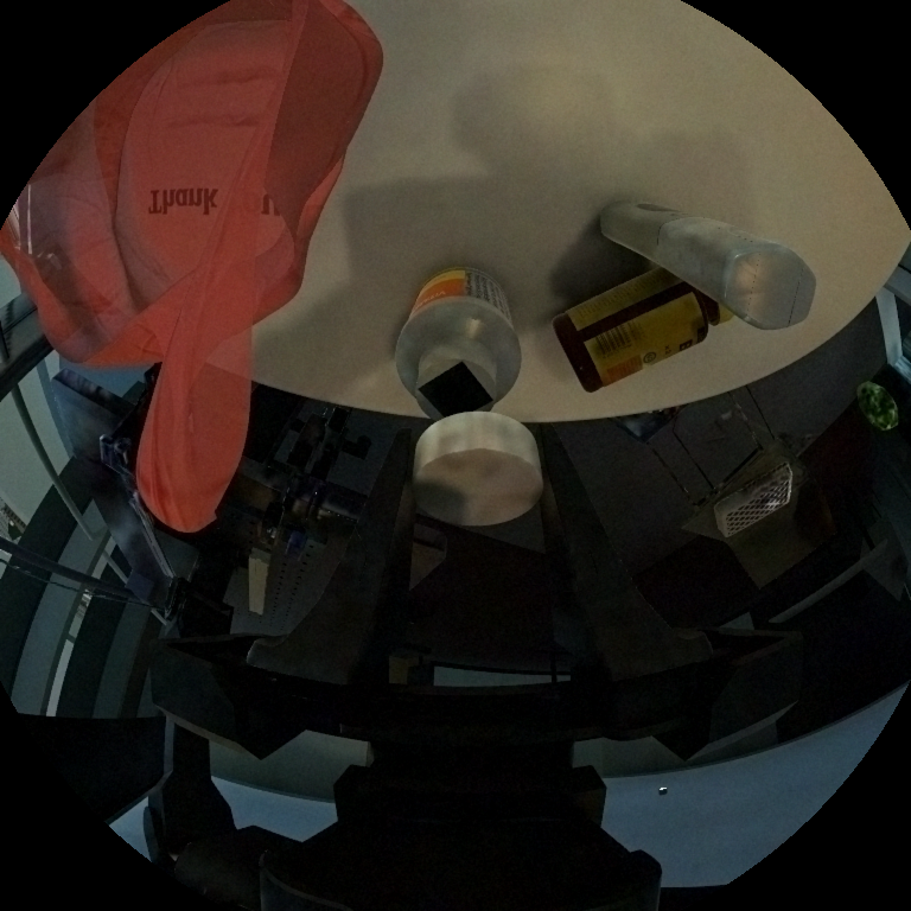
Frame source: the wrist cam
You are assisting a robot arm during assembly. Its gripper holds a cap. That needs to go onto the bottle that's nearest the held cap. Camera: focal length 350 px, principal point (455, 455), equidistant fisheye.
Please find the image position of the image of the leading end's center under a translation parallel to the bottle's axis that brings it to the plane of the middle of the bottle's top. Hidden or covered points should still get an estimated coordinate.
(476, 402)

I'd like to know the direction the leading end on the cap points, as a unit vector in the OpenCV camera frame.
[0.02, -0.75, 0.66]

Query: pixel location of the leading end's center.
(476, 457)

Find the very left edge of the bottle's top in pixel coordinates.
(415, 393)

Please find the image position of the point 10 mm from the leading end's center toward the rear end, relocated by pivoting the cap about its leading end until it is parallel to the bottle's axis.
(476, 480)

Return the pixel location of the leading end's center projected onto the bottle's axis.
(452, 448)

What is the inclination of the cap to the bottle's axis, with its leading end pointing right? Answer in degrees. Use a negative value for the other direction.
-1

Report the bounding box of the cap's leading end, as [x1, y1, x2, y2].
[415, 411, 537, 492]

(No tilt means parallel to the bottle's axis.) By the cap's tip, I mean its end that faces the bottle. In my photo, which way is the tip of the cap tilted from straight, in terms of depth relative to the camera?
Toward the camera

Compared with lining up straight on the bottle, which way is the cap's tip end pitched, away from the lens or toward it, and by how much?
Toward the lens, 5°

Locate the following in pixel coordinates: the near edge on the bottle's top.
(456, 358)

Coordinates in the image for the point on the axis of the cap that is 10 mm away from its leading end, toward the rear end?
(477, 482)

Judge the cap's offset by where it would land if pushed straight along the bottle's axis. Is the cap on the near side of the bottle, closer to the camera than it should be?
No

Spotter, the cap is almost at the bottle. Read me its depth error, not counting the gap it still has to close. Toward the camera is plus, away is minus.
-3.6 mm
